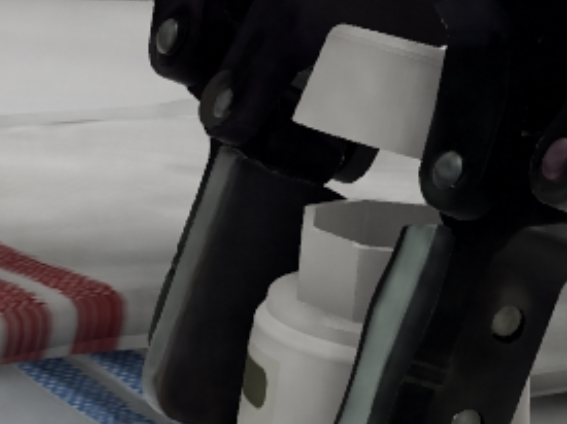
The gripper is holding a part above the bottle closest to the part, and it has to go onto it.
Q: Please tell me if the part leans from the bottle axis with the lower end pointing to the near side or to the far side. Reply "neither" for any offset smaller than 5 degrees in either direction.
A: near side
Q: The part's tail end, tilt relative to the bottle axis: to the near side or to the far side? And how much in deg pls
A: far side, 11 degrees
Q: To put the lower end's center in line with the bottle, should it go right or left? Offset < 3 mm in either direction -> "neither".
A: neither
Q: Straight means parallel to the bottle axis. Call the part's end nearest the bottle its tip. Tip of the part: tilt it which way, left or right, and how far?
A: 10° to the right
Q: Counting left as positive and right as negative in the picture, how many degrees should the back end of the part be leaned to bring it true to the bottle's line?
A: 10°
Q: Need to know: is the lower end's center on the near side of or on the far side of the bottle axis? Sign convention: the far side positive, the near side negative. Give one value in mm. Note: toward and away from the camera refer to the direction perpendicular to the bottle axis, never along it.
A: 1.5
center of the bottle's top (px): (400, 225)
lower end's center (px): (414, 151)
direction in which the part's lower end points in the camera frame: [-0.25, 0.96, 0.08]
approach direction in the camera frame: [-0.05, 0.97, 0.25]
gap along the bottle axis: 10.0 mm
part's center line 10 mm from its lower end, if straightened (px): (421, 79)
